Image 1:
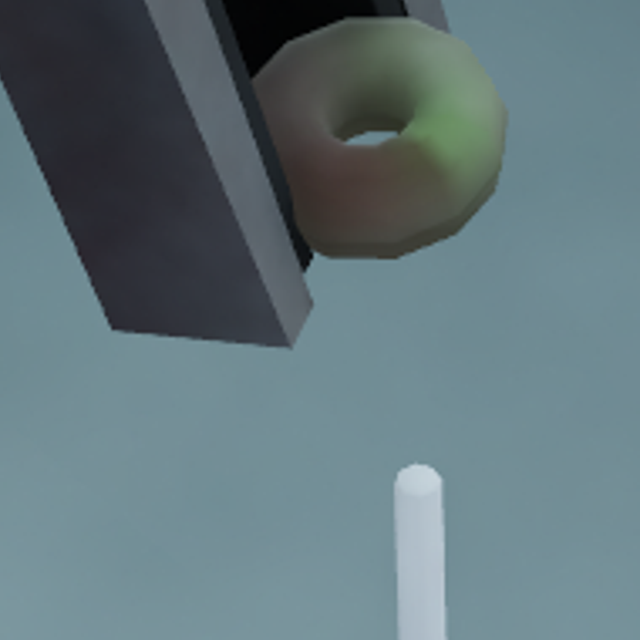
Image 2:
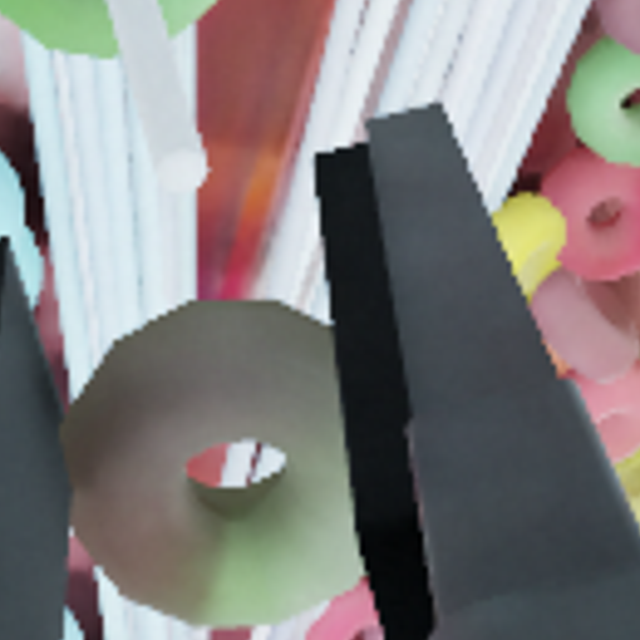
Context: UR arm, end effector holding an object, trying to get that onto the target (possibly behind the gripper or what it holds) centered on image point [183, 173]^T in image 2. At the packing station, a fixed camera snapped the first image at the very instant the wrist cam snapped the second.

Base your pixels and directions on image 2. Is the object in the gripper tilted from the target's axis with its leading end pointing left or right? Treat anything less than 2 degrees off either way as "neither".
right

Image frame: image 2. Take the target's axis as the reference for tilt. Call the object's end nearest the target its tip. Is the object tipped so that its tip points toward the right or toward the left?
Its tip points toward the right.

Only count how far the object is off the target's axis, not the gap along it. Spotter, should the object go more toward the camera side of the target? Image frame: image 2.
No

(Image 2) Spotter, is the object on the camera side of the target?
Yes

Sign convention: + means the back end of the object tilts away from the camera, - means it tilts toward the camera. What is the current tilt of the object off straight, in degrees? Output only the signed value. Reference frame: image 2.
-3

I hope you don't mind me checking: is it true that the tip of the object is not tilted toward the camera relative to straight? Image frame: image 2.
Yes

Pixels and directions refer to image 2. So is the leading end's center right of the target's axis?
no

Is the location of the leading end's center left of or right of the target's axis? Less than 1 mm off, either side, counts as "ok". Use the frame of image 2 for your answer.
left
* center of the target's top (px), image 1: (418, 477)
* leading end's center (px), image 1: (377, 178)
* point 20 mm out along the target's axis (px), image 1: (414, 262)
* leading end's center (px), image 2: (230, 424)
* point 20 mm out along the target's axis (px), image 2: (242, 355)
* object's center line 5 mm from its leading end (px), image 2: (236, 477)
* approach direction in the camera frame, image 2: [-0.21, -0.56, 0.80]
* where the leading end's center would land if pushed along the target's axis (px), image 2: (147, 155)
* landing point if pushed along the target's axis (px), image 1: (383, 486)

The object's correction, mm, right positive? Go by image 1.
2.4 mm

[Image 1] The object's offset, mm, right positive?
-2.4 mm

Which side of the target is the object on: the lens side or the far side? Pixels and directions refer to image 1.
the lens side

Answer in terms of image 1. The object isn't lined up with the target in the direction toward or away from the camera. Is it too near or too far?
Too near
